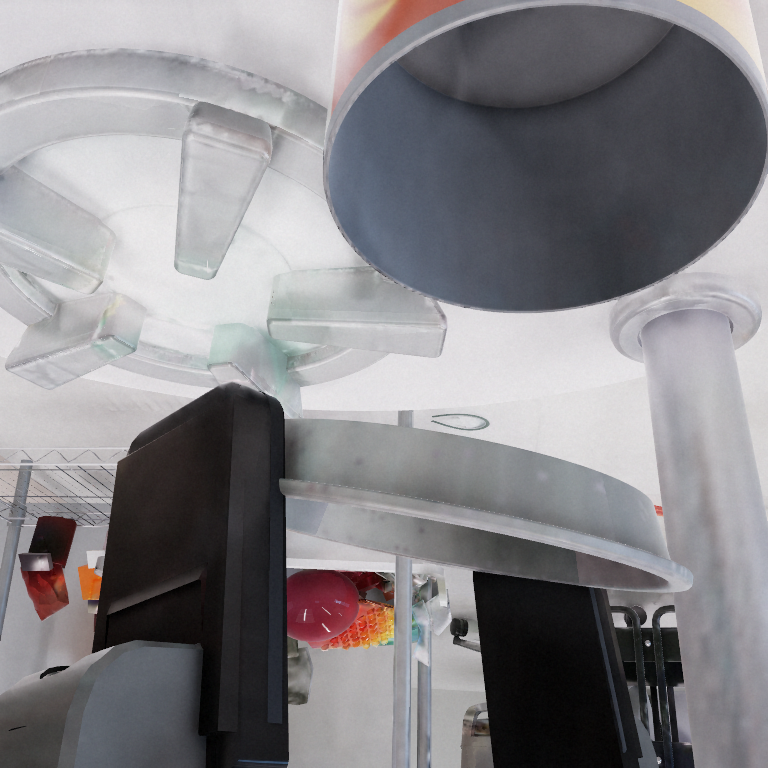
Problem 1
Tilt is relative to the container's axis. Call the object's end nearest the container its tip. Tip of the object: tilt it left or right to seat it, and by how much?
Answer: Left by 9°

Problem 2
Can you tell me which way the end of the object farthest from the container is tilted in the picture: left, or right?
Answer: Left

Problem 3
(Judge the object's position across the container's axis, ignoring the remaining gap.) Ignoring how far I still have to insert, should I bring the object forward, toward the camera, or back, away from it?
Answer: I should bring it forward.

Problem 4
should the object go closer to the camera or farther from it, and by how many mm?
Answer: closer to the camera, 12.0 mm

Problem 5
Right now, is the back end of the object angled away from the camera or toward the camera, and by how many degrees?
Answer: Away from the camera, 11 degrees

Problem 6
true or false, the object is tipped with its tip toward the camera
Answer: true

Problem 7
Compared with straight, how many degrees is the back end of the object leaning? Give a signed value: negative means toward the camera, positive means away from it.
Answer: +11°

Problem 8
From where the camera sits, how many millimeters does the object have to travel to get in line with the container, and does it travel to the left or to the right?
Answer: 13.8 mm, to the right
